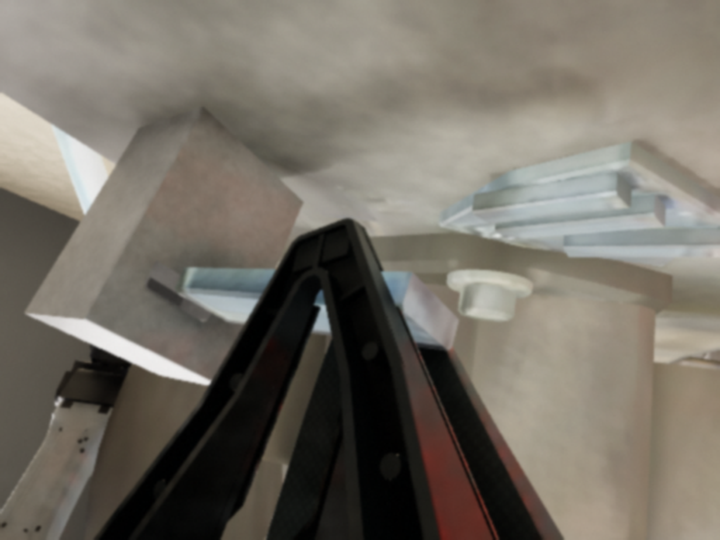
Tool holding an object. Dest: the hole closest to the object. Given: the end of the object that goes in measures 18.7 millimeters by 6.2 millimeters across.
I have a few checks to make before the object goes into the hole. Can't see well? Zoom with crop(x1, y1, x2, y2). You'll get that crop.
crop(120, 210, 280, 370)
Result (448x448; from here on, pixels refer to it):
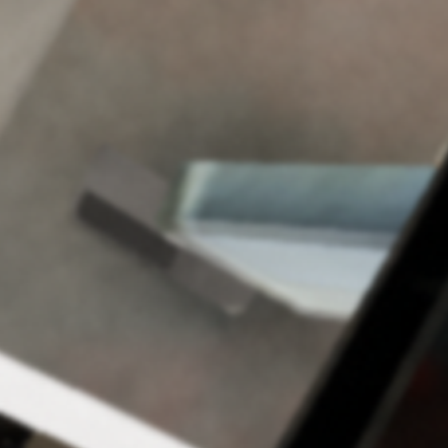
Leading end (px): (248, 243)
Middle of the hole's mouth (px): (175, 234)
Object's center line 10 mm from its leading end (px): (321, 249)
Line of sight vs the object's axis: 36.1°
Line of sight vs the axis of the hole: 32.8°
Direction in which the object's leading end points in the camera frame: [-0.79, -0.02, 0.62]
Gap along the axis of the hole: 3.8 mm
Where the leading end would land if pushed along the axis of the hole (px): (222, 242)
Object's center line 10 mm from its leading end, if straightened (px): (321, 246)

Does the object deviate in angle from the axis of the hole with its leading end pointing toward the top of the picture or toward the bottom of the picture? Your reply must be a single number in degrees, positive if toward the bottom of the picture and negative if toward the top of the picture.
-1.7

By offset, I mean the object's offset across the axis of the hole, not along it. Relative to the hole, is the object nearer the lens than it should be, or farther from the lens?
Farther

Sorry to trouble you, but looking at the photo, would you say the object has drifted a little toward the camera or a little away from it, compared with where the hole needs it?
away

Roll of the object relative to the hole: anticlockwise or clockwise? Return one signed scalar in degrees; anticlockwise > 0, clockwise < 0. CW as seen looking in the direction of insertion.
1.7
